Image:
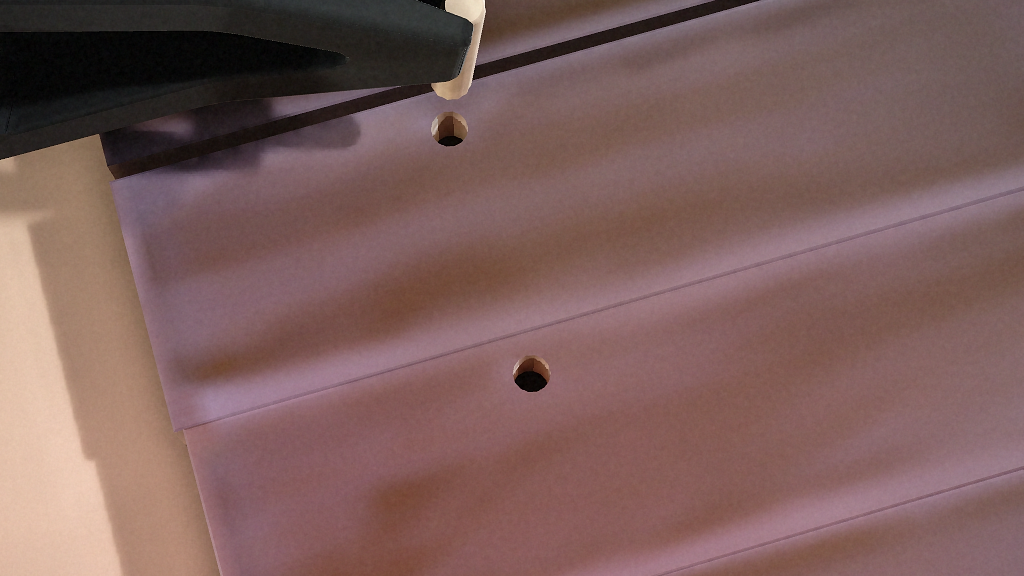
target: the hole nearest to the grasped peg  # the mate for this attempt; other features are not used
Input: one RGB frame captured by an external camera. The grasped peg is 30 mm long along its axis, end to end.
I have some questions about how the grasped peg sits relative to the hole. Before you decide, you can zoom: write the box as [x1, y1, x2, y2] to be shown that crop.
[380, 40, 520, 180]
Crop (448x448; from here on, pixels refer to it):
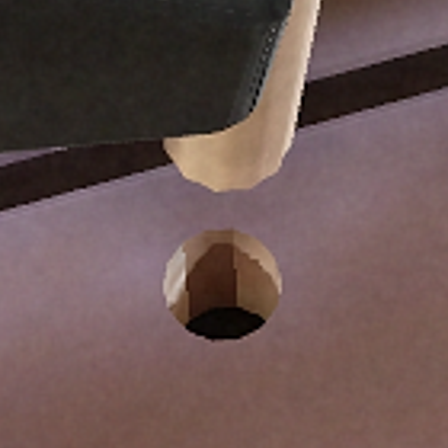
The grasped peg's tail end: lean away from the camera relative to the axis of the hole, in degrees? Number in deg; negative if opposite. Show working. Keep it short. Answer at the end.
Lower end at [226, 135]
10 mm back along its center line: [239, 58]
If it were straight, that would be at [221, 59]
The difference has a component of 0.6 px further from the camera
At about 22.74 px/mm, that's 0.6 / 22.74 = 0.0 mm
Its tail end leans asin(0.0 / 10) = 0° that way
Answer: 0
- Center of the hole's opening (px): [222, 284]
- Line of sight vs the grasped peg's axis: 19°
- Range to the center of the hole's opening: 32.2 cm
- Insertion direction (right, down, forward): [-0.01, 0.22, 0.97]
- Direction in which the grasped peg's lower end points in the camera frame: [-0.08, 0.23, 0.97]
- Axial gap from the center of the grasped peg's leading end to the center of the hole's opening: 21.9 mm
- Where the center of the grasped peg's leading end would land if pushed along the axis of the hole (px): [234, 283]
